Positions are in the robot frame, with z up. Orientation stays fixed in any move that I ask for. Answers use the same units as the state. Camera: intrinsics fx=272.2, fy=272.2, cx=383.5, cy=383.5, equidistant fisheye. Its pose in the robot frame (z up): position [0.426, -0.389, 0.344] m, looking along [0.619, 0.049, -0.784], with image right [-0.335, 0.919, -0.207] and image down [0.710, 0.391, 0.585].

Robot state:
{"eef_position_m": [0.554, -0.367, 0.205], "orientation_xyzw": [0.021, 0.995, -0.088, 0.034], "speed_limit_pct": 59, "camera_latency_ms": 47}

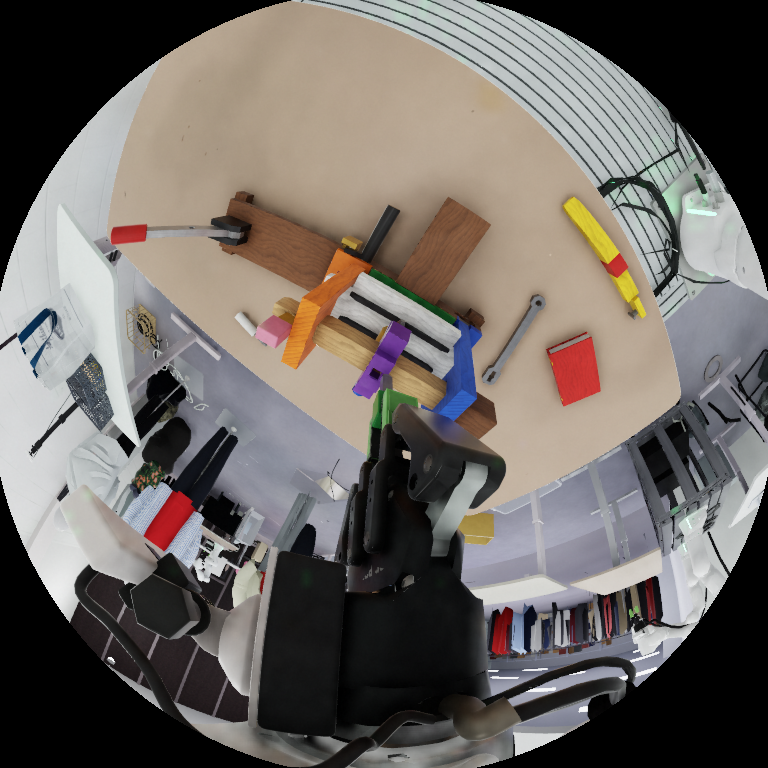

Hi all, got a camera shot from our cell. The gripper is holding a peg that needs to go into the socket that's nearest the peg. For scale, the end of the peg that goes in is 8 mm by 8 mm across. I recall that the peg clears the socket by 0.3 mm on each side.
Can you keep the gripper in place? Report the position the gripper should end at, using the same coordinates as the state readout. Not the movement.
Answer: [0.554, -0.367, 0.205]

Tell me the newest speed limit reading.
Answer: 59%
